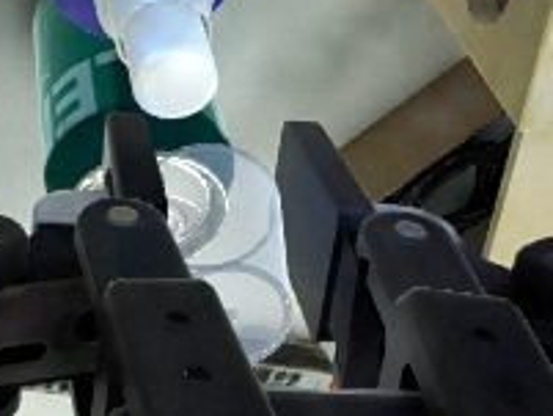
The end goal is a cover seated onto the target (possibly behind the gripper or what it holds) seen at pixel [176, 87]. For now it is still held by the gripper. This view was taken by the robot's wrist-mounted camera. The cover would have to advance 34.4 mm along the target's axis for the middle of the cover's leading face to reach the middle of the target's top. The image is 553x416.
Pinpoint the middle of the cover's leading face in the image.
(205, 207)
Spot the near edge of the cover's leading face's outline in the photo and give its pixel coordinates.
(190, 144)
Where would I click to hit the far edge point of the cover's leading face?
(220, 267)
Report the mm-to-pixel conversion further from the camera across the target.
3.8
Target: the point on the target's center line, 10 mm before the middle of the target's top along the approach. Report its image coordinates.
(184, 118)
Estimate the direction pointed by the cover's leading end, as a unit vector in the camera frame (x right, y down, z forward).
[0.04, -0.42, 0.91]
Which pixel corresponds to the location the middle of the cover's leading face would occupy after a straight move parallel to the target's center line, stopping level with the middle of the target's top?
(176, 88)
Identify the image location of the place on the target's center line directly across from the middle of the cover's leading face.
(206, 205)
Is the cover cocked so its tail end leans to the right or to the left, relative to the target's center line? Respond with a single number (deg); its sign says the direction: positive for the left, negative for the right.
1.3
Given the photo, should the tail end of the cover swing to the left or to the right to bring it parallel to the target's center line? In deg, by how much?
right, 1.3°
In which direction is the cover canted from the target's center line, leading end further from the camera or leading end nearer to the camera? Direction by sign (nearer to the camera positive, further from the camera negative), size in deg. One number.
-14.5
